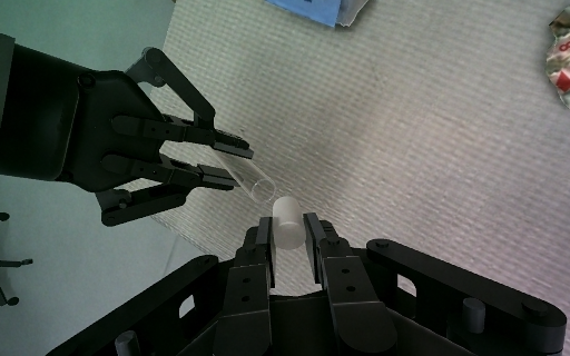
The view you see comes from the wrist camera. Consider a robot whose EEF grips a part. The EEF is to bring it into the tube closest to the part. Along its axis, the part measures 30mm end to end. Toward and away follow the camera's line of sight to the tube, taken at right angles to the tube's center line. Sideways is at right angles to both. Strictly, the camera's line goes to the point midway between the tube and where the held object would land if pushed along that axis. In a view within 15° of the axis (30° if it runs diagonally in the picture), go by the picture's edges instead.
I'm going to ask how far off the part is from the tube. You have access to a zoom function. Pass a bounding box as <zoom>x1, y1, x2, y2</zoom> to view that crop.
<zoom>230, 140, 360, 270</zoom>
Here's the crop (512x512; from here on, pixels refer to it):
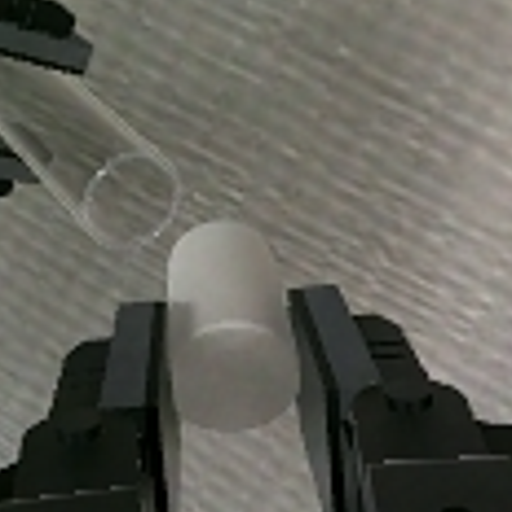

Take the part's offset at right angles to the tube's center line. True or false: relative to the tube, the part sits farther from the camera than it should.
False

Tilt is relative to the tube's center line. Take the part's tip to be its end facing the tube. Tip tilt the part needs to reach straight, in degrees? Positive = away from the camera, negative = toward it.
-15°

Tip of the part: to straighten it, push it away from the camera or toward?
Toward

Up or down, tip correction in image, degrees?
Down 21°

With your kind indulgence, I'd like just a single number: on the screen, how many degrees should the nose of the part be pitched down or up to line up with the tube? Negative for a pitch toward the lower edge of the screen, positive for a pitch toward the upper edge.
-21°

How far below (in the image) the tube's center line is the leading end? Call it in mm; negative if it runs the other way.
-3.1

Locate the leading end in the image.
(220, 260)

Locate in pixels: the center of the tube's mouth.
(134, 201)

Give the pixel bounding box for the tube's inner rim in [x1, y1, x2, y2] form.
[90, 158, 176, 243]

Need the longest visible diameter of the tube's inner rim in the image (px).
95

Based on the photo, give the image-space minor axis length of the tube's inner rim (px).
75

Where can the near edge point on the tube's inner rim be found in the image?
(105, 174)

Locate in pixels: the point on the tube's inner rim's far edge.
(160, 227)

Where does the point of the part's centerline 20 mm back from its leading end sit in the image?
(228, 337)

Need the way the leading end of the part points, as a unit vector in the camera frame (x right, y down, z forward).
[-0.06, -0.47, 0.88]

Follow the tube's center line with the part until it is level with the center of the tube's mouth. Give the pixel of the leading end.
(130, 174)

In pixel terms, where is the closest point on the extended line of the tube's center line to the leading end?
(222, 289)

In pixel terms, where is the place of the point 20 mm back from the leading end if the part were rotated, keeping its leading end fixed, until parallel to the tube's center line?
(287, 324)
